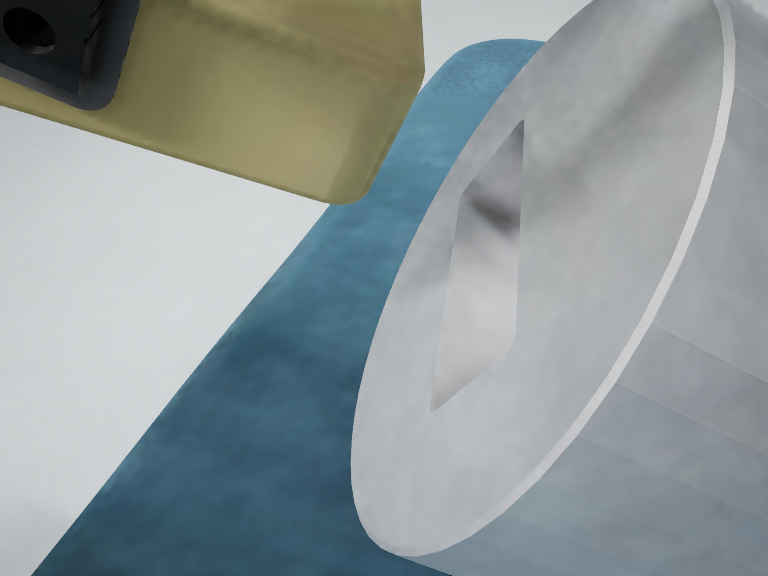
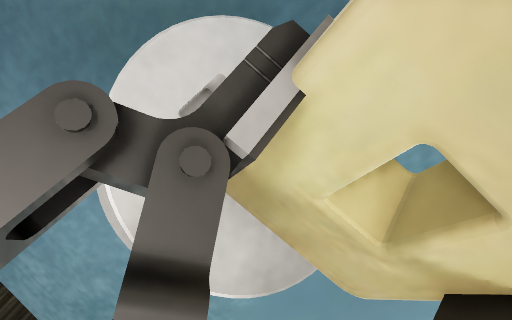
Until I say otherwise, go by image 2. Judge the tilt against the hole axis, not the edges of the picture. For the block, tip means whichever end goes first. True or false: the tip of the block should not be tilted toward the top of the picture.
False
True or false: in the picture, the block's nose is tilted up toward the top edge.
False
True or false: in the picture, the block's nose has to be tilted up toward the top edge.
True
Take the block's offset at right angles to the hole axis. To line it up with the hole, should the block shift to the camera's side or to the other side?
the other side
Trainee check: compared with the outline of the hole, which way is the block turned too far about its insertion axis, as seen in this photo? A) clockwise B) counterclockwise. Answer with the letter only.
B
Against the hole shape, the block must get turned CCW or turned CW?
CW
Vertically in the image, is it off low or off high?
Low
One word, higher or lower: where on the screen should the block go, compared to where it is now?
higher
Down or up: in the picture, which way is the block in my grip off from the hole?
down
